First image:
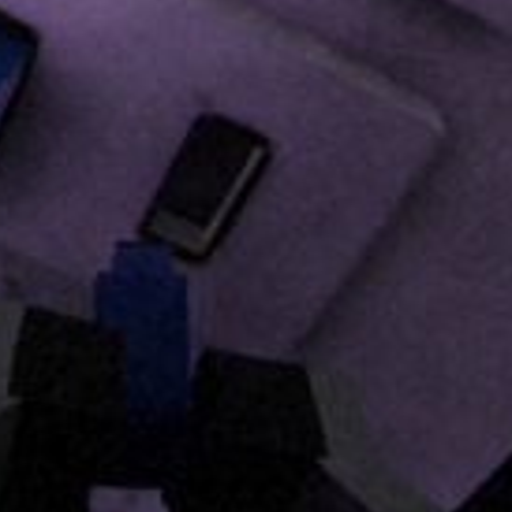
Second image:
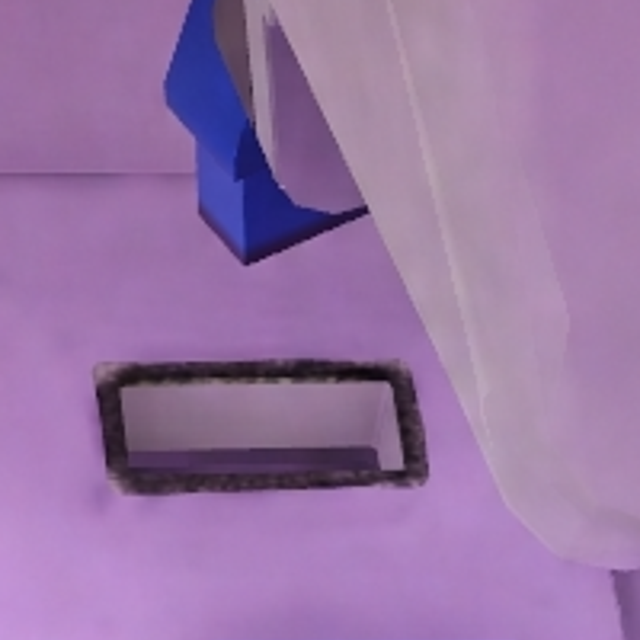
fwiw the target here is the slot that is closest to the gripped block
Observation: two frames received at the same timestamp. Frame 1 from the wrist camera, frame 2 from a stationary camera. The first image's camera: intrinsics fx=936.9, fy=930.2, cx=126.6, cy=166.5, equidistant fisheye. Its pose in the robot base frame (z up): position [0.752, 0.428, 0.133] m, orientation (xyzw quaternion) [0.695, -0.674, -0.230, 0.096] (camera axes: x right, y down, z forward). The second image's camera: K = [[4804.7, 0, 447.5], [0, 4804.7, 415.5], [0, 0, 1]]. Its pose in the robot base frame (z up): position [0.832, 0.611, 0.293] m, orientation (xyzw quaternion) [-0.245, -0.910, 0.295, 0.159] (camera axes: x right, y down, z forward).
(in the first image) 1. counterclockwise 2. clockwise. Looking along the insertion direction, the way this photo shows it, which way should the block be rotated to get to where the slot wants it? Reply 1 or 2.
2

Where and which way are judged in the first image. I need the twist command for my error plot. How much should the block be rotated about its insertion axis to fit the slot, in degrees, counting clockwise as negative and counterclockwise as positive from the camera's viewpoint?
-24°

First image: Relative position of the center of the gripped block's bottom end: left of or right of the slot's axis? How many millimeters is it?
3.5 mm left

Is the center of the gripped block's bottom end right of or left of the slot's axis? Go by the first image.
left

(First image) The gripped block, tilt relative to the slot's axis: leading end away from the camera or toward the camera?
away

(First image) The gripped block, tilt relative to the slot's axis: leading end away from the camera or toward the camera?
away

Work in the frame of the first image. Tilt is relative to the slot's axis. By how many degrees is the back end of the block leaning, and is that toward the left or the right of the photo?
8°, toward the right.

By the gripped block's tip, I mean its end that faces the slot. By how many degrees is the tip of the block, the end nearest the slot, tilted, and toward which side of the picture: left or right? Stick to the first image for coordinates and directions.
8° to the left
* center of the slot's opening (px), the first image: (203, 192)
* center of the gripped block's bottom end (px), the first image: (142, 308)
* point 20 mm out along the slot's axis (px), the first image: (184, 267)
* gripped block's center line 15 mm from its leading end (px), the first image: (141, 382)
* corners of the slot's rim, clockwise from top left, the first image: (208, 120), (266, 150), (199, 259), (145, 232)
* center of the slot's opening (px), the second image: (262, 424)
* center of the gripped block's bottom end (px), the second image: (333, 193)
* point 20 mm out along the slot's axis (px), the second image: (294, 251)
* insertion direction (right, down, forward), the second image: [-0.14, 0.62, 0.78]
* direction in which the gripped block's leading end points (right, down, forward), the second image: [0.01, 0.69, 0.72]
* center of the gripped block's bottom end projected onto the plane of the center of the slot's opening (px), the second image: (281, 460)
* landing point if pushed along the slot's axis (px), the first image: (179, 187)

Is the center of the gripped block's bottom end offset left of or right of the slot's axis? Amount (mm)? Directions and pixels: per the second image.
1.9 mm right
